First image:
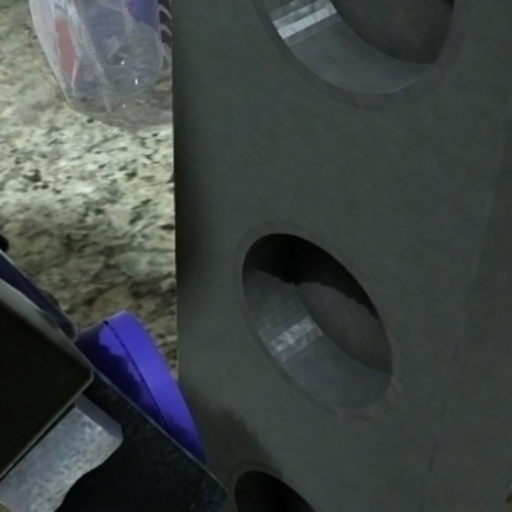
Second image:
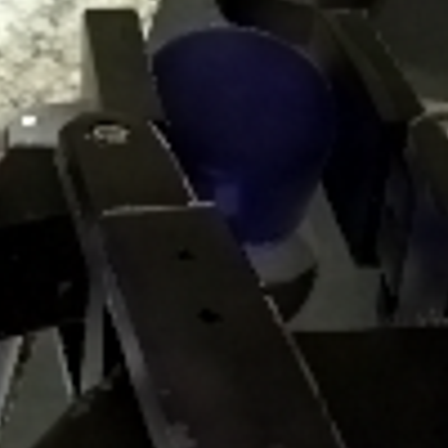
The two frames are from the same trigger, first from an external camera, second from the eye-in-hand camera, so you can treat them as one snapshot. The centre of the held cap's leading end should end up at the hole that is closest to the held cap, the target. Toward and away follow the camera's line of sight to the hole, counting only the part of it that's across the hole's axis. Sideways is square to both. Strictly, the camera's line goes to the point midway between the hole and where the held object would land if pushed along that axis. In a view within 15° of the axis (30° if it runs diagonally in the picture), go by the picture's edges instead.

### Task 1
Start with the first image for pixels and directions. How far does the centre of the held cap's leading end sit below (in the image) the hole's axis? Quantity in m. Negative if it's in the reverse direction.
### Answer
-0.004
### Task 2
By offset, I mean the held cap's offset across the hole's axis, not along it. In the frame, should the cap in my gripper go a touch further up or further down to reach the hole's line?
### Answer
down
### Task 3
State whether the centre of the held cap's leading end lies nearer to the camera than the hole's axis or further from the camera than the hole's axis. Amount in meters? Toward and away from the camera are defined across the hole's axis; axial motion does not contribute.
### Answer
Further, 0.001 m
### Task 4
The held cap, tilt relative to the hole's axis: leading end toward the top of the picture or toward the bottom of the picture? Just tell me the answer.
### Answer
Down
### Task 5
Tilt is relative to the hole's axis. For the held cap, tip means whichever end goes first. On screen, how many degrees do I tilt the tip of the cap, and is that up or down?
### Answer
7°, up
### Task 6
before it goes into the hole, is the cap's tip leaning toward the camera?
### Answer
yes
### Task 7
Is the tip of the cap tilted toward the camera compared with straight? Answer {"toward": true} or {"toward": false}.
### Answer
{"toward": true}
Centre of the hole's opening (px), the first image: [312, 322]
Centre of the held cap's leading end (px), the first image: [164, 390]
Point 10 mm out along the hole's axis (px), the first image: [272, 349]
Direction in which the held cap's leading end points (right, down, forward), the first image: [0.89, -0.42, 0.17]
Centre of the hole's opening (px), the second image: [218, 261]
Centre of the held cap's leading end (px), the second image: [216, 180]
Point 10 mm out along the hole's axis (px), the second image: [211, 234]
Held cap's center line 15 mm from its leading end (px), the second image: [233, 115]
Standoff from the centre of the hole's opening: 0.031 m
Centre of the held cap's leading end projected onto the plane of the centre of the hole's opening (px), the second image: [240, 273]
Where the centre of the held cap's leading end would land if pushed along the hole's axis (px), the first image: [294, 302]
